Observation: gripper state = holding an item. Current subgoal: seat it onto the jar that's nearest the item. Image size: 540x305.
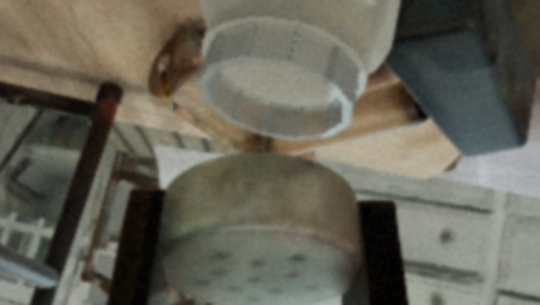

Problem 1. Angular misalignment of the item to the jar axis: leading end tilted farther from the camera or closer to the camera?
Farther

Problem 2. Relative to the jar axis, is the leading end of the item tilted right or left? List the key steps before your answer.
Leading end at x=257, y=208
10 mm back along its center line: x=256, y=250
If it were straight, that would be at x=246, y=253
The difference has a component of 9.1 px right
At about 4.88 px/mm, that's 9.1 / 4.88 = 1.9 mm
Its tail end leans asin(1.9 / 10) = 11° that way, so its leading end points left
Answer: Left

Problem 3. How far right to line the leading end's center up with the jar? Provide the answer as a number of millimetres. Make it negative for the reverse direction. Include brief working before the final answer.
Leading end at x=257, y=208, jar at x=273, y=104
Gap along the axis ≈ 24.7 mm
Pushed straight on, it lands at x=283, y=105
Its miss has a component of 10.1 px right
Scale that way ≈ 4.47 px/mm
Offset = 10.1 / 4.47 = 2.3 mm
Answer: -2.3

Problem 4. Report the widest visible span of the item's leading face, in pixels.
196 px

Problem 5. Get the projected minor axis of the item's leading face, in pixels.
104 px

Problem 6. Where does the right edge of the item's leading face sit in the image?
x=352, y=217

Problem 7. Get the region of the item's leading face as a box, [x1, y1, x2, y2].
[161, 149, 357, 252]

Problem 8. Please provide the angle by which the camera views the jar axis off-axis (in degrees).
62°

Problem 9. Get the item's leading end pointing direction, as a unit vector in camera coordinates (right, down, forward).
[0.06, -0.86, 0.50]

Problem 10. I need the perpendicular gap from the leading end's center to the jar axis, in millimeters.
2.3 mm
